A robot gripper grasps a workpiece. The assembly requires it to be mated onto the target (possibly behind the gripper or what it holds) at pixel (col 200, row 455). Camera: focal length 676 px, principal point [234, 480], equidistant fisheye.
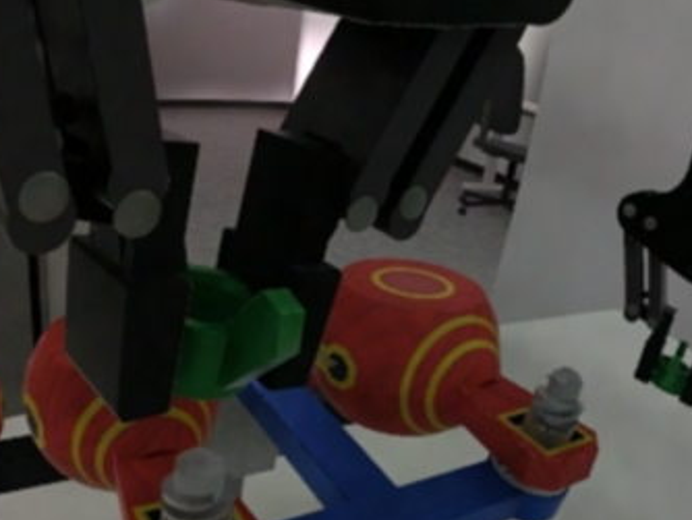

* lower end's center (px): [188, 362]
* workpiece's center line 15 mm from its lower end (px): [211, 268]
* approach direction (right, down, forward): [-0.09, 0.78, 0.62]
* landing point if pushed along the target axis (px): [185, 425]
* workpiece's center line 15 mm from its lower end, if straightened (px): [194, 262]
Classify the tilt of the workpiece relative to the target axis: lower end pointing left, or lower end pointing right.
left
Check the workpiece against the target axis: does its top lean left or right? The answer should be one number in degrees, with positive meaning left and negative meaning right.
-8
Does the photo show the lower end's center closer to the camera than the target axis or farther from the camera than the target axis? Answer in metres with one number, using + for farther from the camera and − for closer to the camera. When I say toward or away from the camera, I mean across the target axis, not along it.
+0.0071
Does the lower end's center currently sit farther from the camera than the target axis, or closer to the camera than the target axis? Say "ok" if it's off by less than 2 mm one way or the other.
farther
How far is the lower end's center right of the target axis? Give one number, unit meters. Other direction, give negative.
-0.0024
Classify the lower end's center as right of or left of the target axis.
left
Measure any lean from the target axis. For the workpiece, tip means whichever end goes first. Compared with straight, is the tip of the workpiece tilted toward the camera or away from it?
The tip is tilted 5° away from the camera.
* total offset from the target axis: 0.0075 m
